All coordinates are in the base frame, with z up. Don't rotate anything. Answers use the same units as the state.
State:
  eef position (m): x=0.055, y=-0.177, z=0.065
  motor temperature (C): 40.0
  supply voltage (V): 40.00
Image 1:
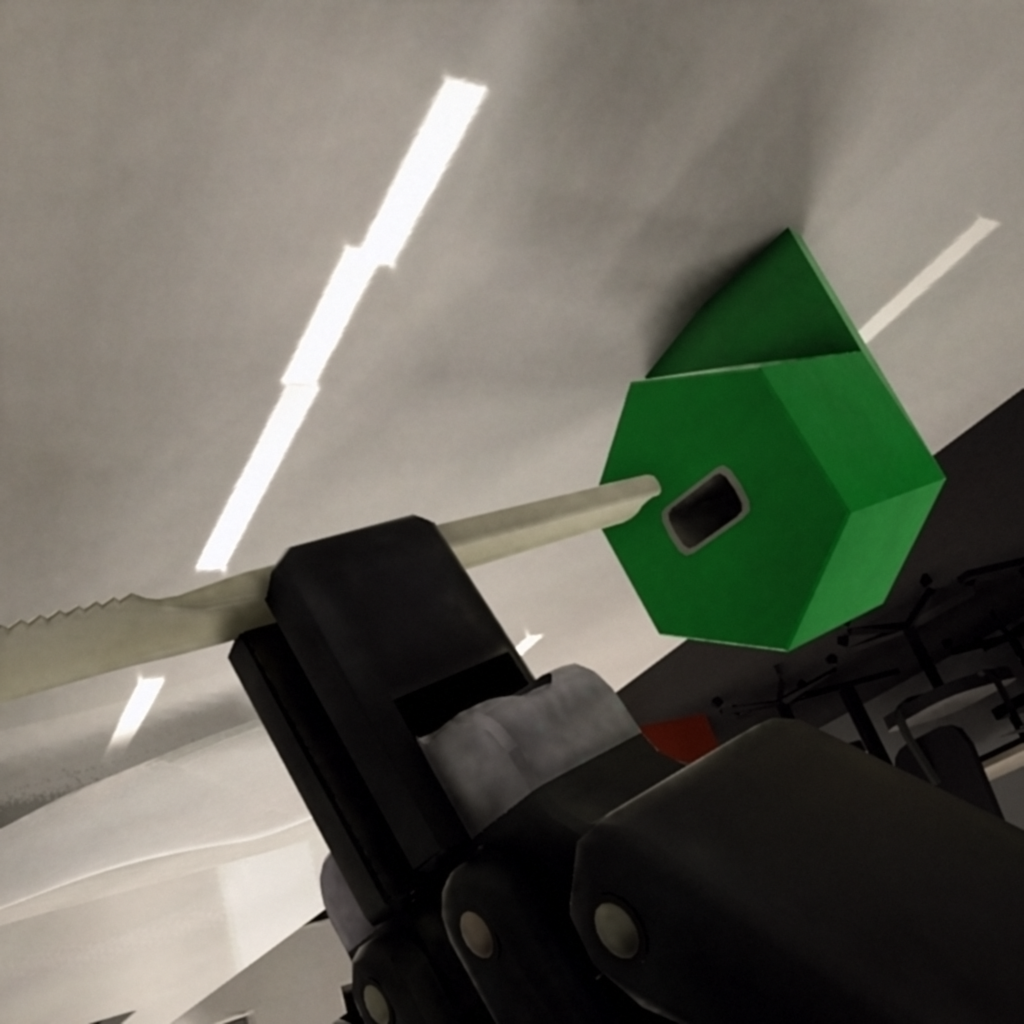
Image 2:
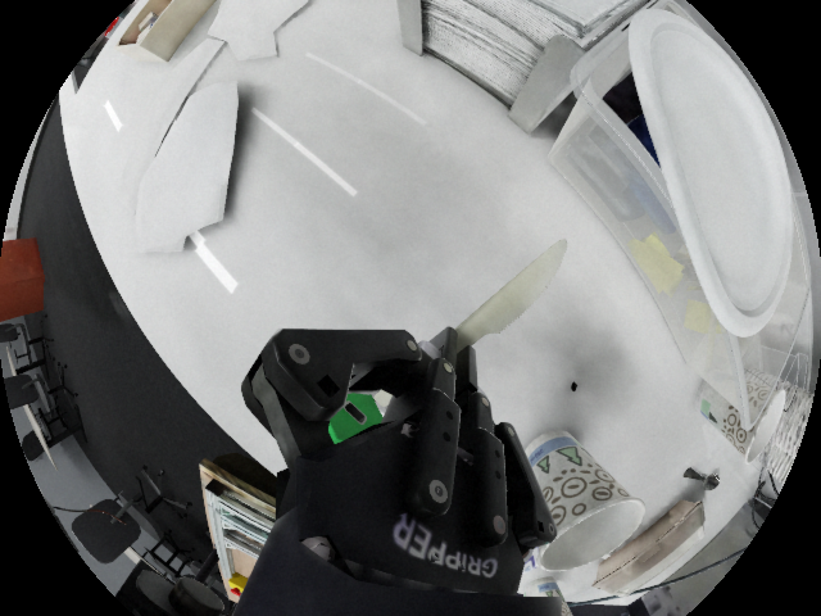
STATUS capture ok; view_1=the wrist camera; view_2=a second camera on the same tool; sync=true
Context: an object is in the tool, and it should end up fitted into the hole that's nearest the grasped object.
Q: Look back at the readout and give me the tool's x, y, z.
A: x=0.055, y=-0.177, z=0.065
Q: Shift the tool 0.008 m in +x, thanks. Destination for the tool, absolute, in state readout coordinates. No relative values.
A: x=0.063, y=-0.177, z=0.065
